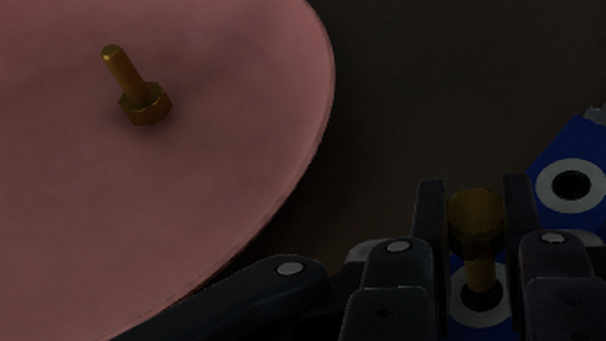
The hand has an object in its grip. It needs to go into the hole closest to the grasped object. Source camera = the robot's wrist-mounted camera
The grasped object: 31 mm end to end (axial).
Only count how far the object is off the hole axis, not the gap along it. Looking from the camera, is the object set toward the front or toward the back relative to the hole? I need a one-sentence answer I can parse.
It is set toward the back.
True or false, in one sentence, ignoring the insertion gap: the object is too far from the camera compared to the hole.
True, it is too far from the camera.
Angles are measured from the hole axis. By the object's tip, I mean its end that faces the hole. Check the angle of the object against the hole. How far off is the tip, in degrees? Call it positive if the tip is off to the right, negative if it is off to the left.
-4.6°
